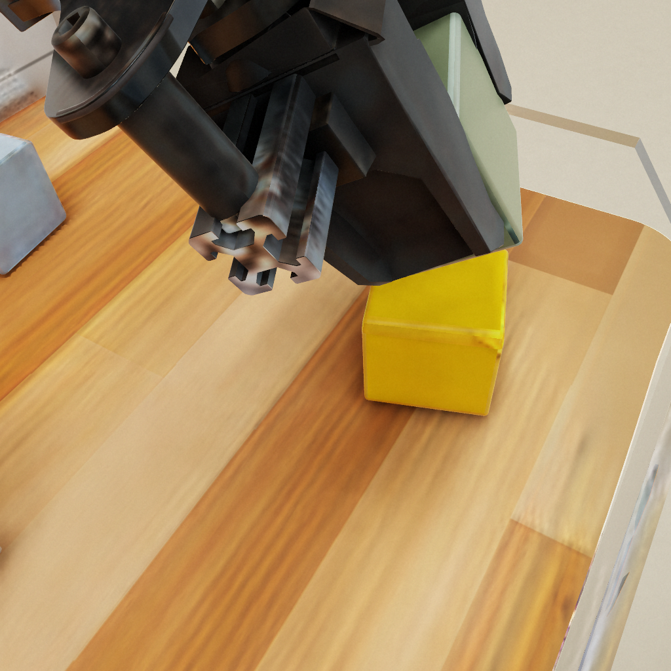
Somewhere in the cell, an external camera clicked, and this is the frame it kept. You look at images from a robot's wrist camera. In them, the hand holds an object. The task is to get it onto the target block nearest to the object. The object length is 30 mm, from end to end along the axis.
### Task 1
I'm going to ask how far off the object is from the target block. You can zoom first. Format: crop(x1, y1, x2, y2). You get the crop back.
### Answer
crop(300, 80, 600, 380)
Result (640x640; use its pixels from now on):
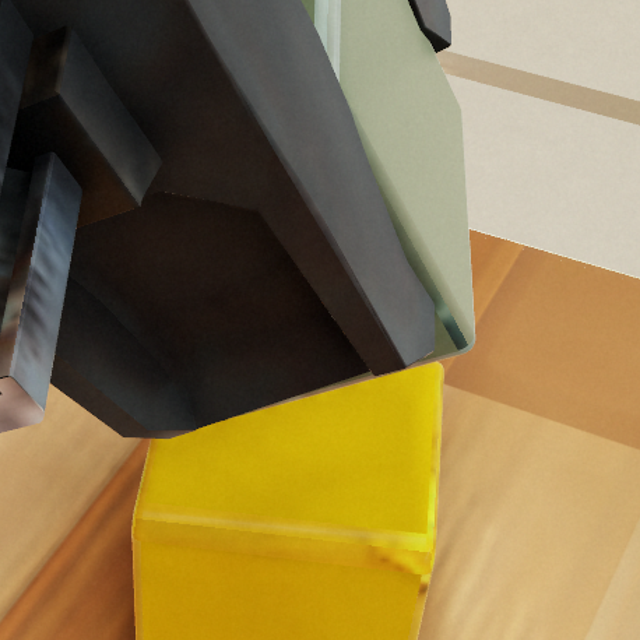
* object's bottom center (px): (315, 278)
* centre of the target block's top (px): (295, 433)
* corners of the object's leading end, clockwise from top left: (186, 217), (467, 113), (480, 356), (163, 445)
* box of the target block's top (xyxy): [129, 329, 447, 554]
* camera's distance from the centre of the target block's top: 14.6 cm
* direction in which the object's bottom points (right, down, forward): [0.53, 0.51, 0.68]
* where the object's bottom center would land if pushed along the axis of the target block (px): (301, 431)
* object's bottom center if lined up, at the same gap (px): (309, 280)
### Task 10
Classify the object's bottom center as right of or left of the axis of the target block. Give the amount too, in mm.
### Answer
right, 1 mm
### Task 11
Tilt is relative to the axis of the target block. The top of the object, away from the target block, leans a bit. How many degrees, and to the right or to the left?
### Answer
28° to the left
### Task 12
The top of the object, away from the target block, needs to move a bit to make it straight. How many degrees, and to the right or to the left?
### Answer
28° to the right
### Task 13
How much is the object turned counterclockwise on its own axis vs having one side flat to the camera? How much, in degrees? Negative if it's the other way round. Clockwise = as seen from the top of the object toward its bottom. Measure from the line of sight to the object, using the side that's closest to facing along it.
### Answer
-24
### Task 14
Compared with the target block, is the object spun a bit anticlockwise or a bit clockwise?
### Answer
anticlockwise
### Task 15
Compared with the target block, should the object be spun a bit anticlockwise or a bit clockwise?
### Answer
clockwise
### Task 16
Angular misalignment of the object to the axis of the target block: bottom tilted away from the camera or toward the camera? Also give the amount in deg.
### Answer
away, 8°
